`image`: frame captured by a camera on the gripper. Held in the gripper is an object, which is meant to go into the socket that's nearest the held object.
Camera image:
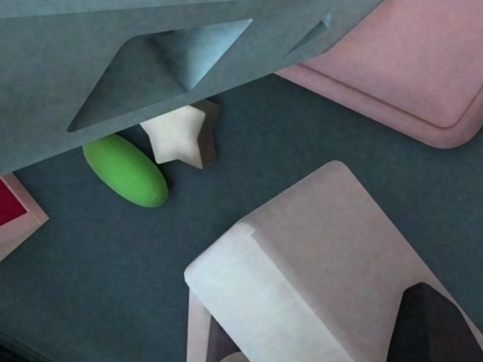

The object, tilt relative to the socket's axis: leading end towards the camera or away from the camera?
away
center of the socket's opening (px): (166, 71)
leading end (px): (261, 209)
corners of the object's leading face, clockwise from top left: (173, 276), (237, 216), (336, 152), (275, 205)
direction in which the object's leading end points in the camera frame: [-0.62, -0.78, -0.02]
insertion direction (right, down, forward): [-0.60, -0.79, -0.15]
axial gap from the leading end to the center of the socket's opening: 0.0303 m
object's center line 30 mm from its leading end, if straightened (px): (352, 325)
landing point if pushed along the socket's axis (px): (158, 79)
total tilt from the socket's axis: 7 degrees
